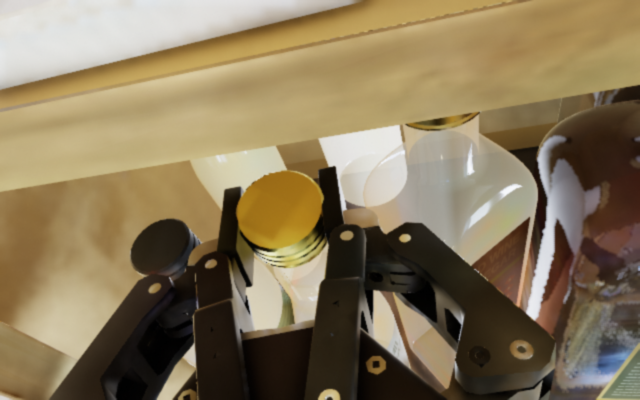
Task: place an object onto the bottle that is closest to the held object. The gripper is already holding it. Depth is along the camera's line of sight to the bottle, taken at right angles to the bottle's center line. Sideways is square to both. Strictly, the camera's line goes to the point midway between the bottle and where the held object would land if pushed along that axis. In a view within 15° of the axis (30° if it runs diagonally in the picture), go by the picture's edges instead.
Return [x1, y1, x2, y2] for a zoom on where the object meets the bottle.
[200, 120, 380, 300]
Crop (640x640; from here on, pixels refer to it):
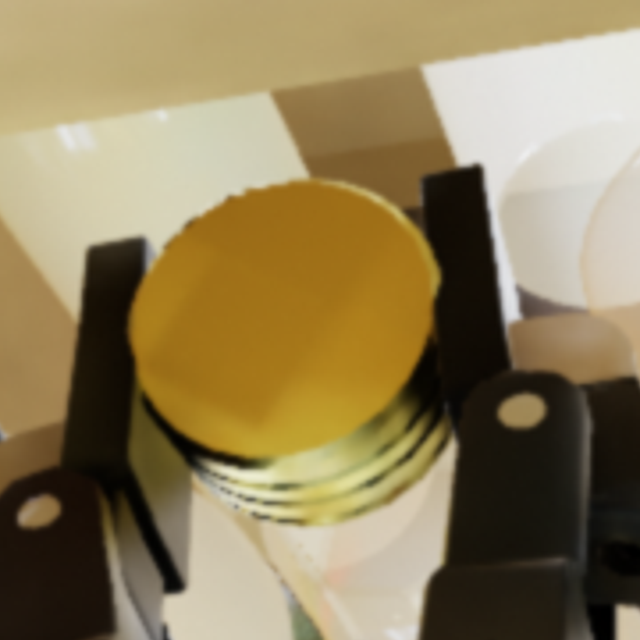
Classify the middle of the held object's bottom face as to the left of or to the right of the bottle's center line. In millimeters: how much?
Left, 0.3 mm
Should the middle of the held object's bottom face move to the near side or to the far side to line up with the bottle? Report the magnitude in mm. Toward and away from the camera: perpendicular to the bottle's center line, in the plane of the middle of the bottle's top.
Near side, 2.0 mm
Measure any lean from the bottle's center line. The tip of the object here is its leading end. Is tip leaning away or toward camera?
away
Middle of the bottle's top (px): (384, 493)
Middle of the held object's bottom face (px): (320, 384)
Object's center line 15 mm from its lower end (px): (287, 325)
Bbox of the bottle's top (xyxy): [259, 384, 512, 612]
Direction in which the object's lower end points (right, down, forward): [0.18, 0.47, 0.87]
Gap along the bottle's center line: 22.6 mm
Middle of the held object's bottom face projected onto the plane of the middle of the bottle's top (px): (375, 482)
